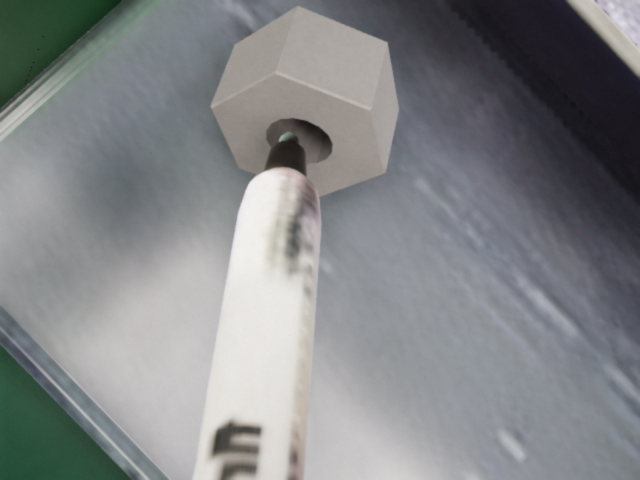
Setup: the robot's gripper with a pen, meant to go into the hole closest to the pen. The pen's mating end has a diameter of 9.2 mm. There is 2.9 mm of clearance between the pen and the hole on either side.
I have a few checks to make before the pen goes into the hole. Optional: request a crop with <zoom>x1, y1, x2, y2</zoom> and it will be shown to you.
<zoom>170, 20, 410, 260</zoom>
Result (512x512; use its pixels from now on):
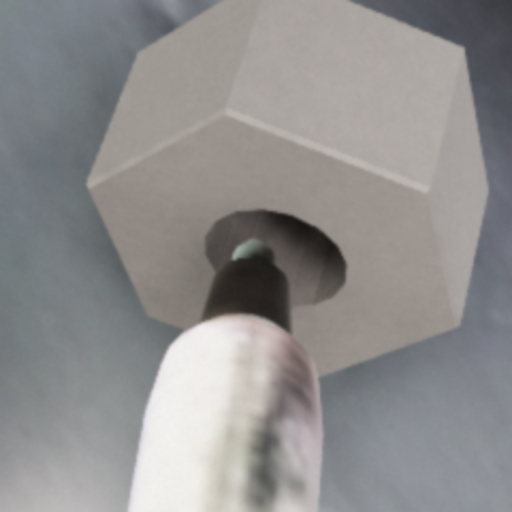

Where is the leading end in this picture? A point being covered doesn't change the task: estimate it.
(255, 245)

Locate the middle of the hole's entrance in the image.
(275, 260)

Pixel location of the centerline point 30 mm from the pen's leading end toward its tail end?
(229, 462)

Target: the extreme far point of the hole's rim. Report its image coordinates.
(262, 301)

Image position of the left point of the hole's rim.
(204, 237)

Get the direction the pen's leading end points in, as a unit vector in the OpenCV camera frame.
[0.05, -0.74, 0.67]

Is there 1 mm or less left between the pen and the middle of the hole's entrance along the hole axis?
Yes

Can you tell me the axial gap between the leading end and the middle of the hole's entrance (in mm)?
0.6 mm

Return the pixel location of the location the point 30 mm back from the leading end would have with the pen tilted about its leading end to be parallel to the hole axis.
(180, 490)

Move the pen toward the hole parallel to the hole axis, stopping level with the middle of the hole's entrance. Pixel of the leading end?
(257, 241)

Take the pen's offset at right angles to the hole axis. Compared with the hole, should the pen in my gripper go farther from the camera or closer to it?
It should go farther from the camera.

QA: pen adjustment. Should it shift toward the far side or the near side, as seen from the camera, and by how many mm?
Far side, 2.1 mm

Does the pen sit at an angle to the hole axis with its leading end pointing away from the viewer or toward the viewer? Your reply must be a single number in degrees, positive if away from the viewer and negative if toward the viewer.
12

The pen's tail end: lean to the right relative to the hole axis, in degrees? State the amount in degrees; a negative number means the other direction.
7

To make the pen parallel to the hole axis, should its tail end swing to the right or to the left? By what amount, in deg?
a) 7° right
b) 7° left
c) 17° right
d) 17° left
b
